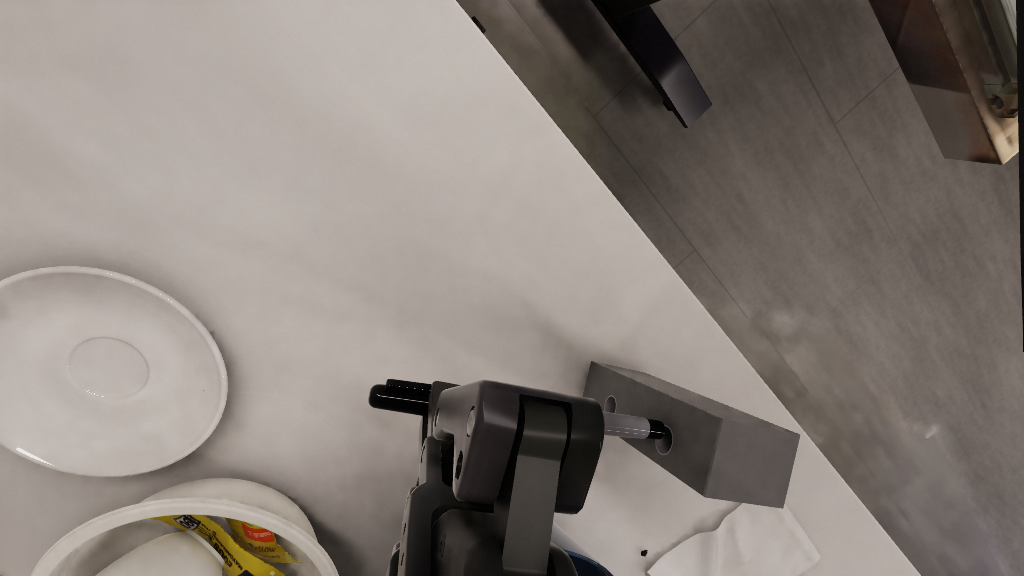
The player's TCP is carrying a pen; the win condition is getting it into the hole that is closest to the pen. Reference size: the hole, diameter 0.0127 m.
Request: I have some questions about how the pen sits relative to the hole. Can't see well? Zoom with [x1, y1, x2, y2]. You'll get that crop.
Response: [590, 390, 710, 510]
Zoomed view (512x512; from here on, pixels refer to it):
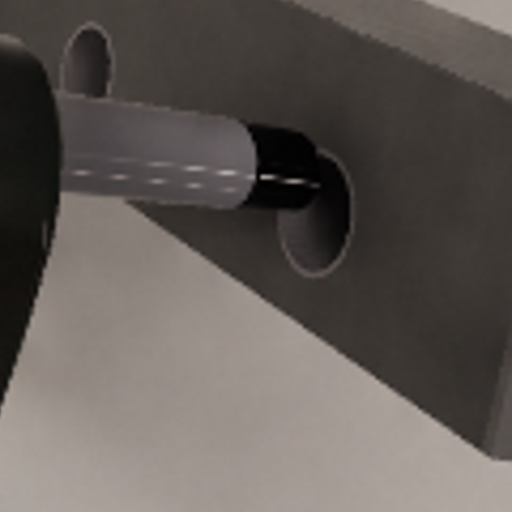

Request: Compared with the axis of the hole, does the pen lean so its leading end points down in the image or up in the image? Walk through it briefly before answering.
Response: Leading end at (298, 171)
20 mm back along its center line: (150, 153)
If it were straight, that would be at (145, 143)
The difference has a component of 9.3 px down in the image
At about 9.32 px/mm, that's 9.3 / 9.32 = 1.0 mm
Its back end leans asin(1.0 / 20) = 3° that way, so its leading end points up in the image
Answer: Up

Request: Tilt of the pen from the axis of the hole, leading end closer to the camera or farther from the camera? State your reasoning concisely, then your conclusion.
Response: If it were straight, the pen would be seen about 55° from end-on
It's seen about 52° from end-on
Its back end leans 55 - 52 = 3° closer to the camera, so its leading end points farther from the camera
Answer: Farther

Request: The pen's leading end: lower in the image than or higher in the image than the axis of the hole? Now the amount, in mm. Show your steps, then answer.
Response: Leading end at (298, 171), hole at (315, 212)
Gap along the axis ≈ 1.4 mm
Pushed straight in, it lands at (308, 173)
Its miss has a component of 37.6 px up in the image
Scale that way ≈ 9.14 px/mm
Offset = 37.6 / 9.14 = 4.1 mm
Answer: 4.1 mm higher

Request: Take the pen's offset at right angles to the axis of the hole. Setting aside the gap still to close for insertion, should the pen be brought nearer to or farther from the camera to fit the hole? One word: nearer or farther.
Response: nearer

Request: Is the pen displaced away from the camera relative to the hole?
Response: Yes

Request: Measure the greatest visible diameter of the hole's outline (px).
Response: 117

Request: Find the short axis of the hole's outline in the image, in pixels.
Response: 69

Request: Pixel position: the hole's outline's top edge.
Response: (321, 154)

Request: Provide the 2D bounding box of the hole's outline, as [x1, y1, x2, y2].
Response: [281, 154, 351, 271]

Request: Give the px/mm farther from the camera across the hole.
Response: 5.5

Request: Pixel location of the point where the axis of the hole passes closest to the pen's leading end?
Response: (305, 210)
